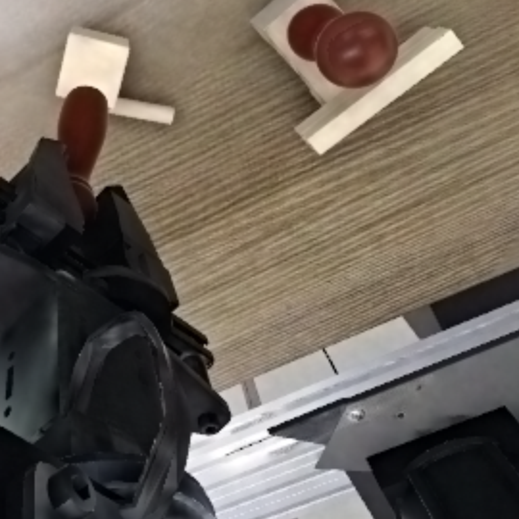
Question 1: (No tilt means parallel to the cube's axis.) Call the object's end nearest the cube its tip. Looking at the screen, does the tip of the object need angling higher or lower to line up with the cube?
Lower
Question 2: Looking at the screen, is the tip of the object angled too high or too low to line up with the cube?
Too high
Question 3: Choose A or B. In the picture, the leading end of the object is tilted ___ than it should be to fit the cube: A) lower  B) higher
B
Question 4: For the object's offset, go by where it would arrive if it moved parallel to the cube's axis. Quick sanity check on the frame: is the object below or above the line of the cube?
Below
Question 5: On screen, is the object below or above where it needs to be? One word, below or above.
below
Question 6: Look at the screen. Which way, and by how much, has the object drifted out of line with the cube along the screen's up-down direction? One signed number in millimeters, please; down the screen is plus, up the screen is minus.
+4.3 mm
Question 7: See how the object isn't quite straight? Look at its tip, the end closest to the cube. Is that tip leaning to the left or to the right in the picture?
Right
